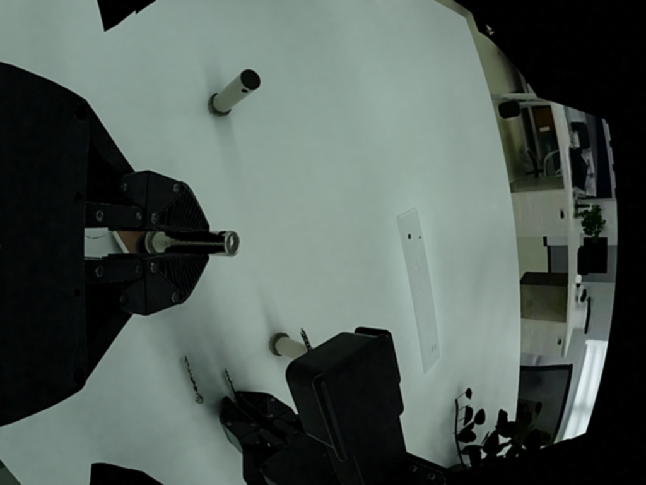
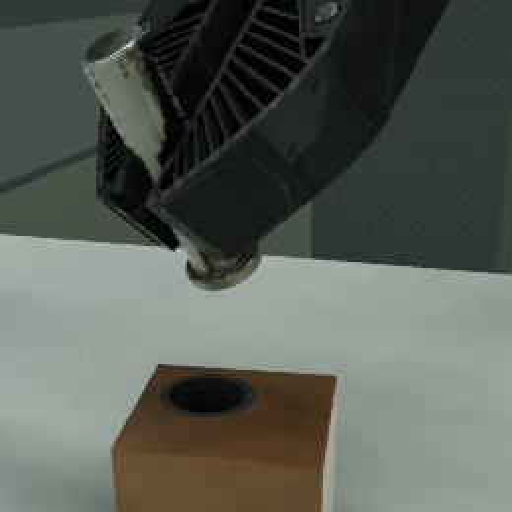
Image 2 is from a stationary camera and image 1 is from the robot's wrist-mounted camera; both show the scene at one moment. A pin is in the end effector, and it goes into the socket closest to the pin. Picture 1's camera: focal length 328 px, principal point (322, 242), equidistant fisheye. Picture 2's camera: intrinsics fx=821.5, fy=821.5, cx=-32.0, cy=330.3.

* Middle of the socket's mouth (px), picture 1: (150, 247)
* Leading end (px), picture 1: (155, 241)
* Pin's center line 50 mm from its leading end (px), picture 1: (213, 243)
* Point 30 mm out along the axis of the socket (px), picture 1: (159, 247)
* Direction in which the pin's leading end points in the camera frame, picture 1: [-0.93, -0.02, 0.36]
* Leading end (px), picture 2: (226, 266)
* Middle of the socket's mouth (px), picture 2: (206, 394)
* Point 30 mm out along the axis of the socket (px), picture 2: (202, 287)
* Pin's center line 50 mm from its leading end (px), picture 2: (138, 98)
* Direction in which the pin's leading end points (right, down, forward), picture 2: [0.53, 0.67, 0.52]
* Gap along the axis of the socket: 35 mm
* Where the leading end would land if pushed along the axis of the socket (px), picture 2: (229, 394)
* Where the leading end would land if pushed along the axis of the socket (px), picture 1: (145, 242)
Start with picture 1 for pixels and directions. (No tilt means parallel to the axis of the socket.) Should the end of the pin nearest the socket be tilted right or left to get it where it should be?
right
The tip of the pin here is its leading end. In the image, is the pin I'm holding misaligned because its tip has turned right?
No
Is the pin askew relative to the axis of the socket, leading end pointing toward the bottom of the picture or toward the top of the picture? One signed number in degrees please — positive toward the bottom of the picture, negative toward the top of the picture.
-1
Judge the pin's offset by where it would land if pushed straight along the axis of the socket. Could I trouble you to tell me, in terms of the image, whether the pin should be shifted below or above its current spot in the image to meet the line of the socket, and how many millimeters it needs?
Below, 4 mm
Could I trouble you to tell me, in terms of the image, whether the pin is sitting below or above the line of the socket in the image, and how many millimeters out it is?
Above, 4 mm
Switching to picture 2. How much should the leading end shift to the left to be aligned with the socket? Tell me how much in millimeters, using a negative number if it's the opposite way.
6
